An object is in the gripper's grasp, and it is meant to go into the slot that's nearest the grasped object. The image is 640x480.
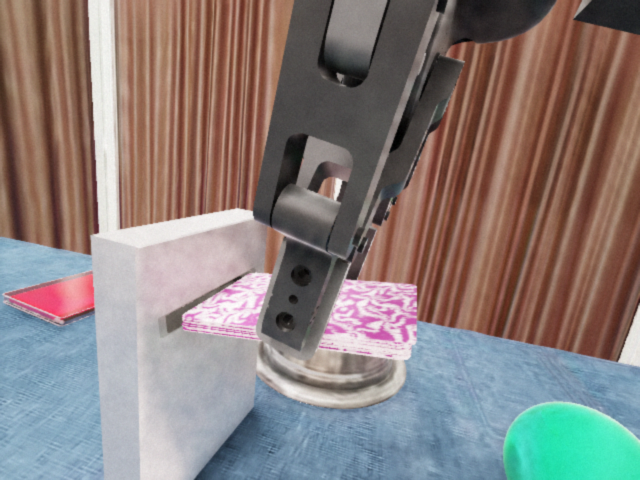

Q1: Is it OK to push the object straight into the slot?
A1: Not yet. Swing the object's tail end 9° down in the image, pivoting on its leading end. Then push it straight in.
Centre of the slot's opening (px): (217, 295)
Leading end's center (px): (219, 296)
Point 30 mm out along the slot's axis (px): (273, 312)
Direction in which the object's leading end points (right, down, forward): [-0.96, -0.04, 0.29]
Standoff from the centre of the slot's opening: 2 mm
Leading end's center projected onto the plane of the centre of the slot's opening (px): (217, 295)
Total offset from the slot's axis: 1 mm
